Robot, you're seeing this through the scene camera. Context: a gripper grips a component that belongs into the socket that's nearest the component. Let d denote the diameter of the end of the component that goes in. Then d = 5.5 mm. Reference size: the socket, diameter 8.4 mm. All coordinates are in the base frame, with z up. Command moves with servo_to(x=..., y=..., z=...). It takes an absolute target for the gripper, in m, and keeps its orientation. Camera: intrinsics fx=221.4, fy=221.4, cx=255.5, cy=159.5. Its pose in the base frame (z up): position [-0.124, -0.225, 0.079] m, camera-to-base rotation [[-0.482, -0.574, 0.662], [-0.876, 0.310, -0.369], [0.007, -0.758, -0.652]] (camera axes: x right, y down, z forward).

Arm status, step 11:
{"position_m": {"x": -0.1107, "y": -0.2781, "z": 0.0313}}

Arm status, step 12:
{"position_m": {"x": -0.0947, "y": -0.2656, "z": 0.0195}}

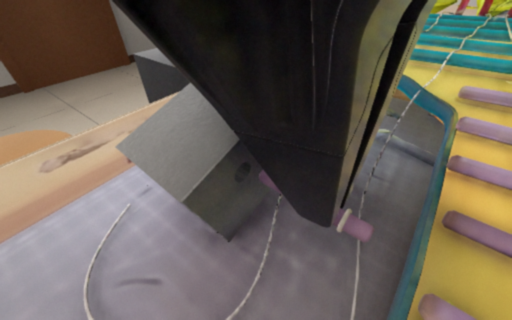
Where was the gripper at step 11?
{"x": -0.1107, "y": -0.2781, "z": 0.0313}

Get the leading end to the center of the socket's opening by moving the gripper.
servo_to(x=-0.0931, y=-0.2585, z=0.0224)
